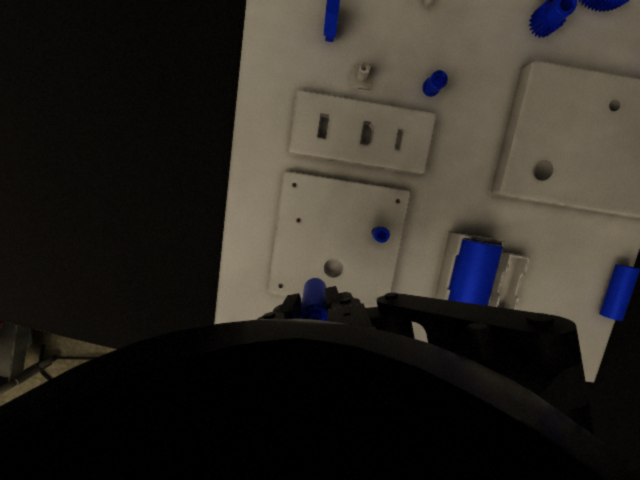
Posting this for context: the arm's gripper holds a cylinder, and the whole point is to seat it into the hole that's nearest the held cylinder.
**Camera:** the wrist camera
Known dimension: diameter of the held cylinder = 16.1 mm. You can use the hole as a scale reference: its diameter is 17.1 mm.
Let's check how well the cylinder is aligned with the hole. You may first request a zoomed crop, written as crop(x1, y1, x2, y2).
crop(250, 240, 350, 340)
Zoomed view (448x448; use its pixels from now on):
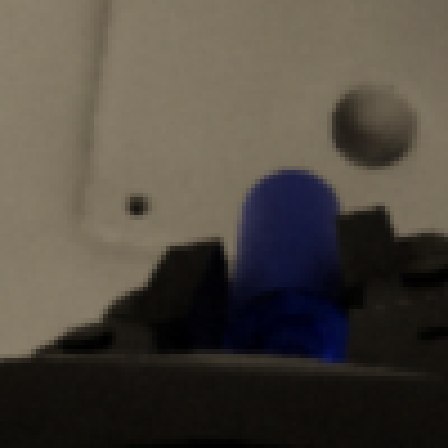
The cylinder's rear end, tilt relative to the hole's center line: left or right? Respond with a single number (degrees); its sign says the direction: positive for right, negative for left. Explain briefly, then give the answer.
Leading end at x=291, y=218
30 mm back along its center line: x=291, y=291
If it were straight, that would be at x=290, y=294
The difference has a component of 1.4 px right
At about 7.54 px/mm, that's 1.4 / 7.54 = 0.2 mm
Its rear end leans asin(0.2 / 30) = 0° that way
=> 0
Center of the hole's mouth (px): x=374, y=126
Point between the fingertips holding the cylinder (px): x=292, y=318
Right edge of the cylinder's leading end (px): x=342, y=212
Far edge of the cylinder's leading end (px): x=297, y=266
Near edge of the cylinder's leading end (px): x=285, y=169
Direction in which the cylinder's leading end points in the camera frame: [-0.02, -0.14, 0.99]
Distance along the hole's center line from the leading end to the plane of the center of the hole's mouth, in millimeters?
Unclear at this size: roughly 34 to 58 mm. A closer look would settle it.
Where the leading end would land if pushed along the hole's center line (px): x=292, y=136
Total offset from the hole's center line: 16.5 mm
